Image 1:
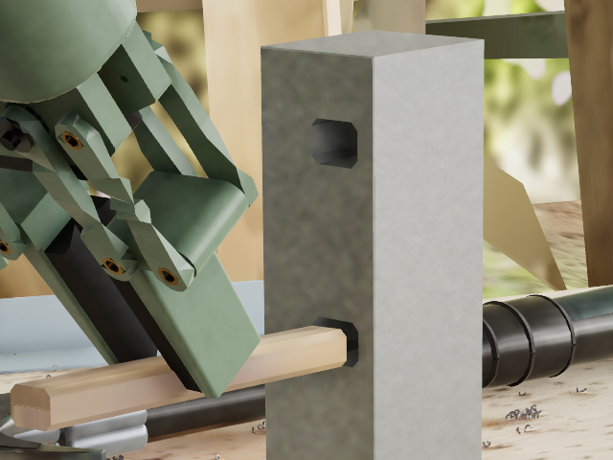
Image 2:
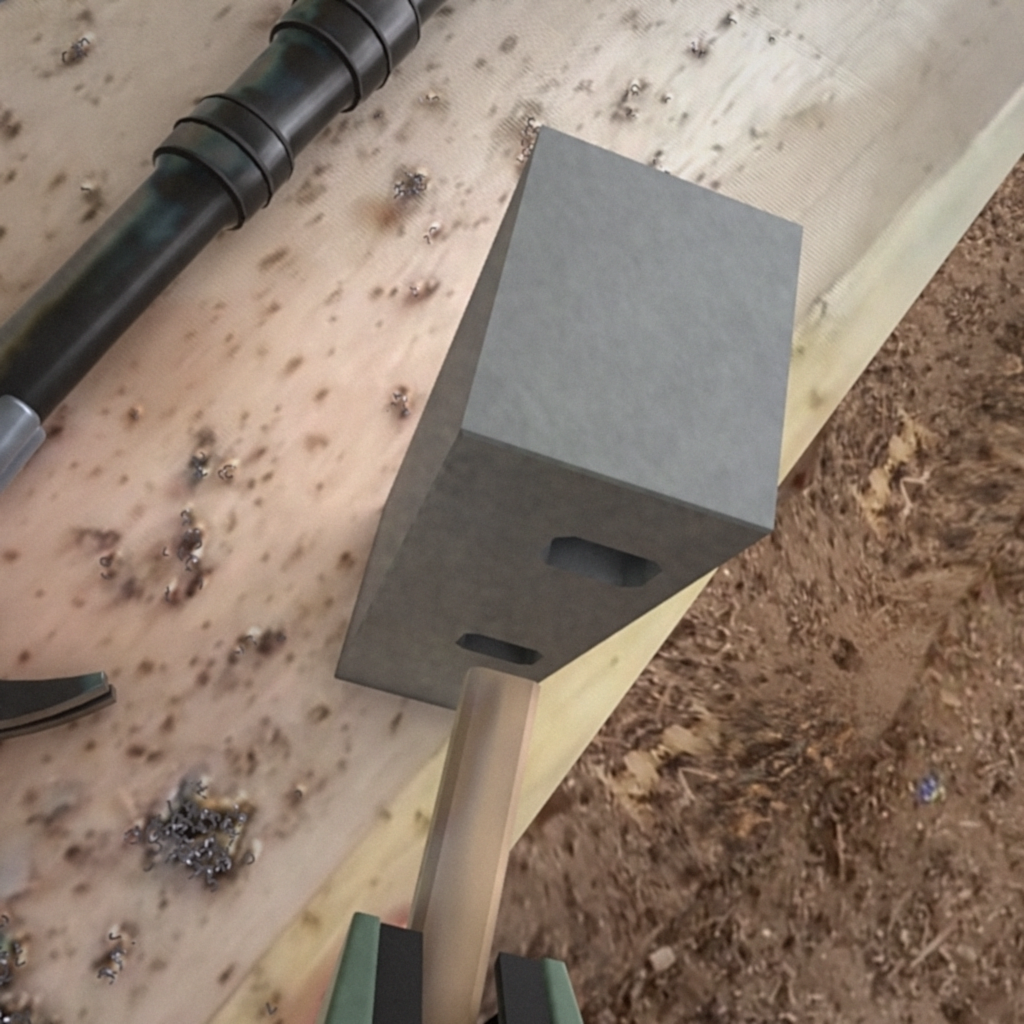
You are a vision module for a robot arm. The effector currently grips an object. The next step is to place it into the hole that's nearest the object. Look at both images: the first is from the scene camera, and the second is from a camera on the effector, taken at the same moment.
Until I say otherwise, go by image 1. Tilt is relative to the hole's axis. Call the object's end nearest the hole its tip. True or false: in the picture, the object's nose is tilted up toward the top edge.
False
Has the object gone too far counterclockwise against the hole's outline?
Yes
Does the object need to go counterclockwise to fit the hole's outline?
No
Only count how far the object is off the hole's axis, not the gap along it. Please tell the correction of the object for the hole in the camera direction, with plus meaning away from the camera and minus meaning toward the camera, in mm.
+2.0 mm
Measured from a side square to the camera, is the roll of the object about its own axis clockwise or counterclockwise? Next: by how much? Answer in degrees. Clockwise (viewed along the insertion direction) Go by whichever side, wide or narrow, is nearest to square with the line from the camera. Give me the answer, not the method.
14.6° clockwise
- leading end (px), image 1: [326, 346]
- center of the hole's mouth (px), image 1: [335, 341]
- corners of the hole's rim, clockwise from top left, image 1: [312, 315], [358, 324], [358, 368], [313, 359]
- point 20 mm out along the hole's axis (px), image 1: [291, 355]
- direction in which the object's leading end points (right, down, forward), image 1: [0.66, -0.10, 0.75]
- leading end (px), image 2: [502, 681]
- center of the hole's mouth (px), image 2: [499, 649]
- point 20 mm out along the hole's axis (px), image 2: [478, 743]
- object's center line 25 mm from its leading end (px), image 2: [476, 802]
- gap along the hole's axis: 6.4 mm
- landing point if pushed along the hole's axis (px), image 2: [508, 651]
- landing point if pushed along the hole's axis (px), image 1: [340, 341]
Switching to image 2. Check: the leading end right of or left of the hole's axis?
right
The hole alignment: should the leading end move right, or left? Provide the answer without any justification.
left
